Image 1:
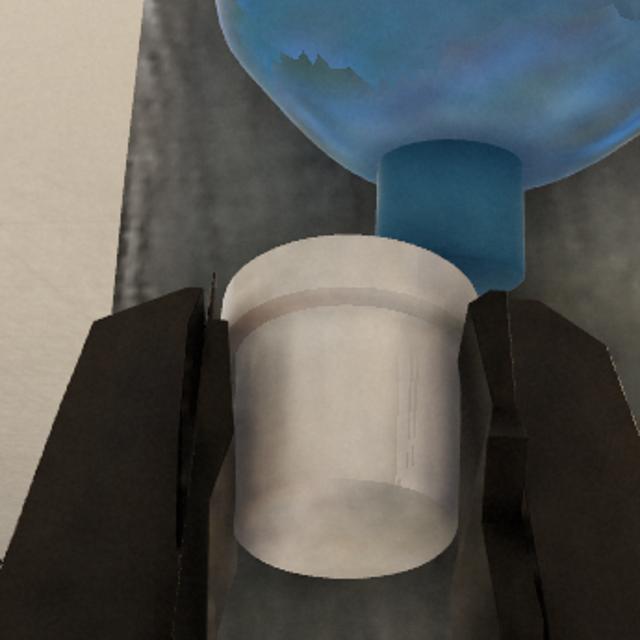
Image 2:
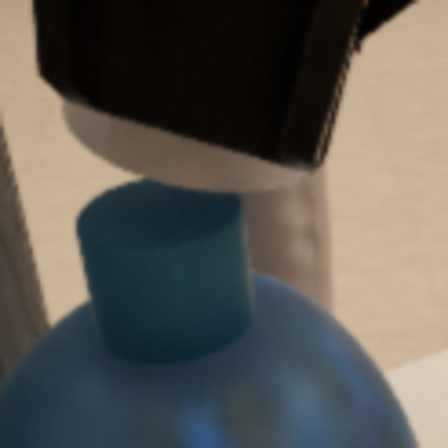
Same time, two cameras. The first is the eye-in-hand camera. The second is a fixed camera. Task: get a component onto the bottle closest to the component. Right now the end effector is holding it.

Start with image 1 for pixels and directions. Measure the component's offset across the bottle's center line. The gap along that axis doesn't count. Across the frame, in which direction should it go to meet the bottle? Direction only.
right

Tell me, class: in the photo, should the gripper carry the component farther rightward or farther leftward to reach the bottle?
It should carry it farther rightward.

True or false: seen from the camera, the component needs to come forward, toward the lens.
False

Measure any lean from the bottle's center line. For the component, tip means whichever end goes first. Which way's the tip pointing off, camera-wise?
Away from the camera.

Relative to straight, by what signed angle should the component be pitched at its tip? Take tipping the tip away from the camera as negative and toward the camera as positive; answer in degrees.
+16.6°

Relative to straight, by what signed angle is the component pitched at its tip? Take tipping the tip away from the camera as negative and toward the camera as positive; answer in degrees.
-16.6°
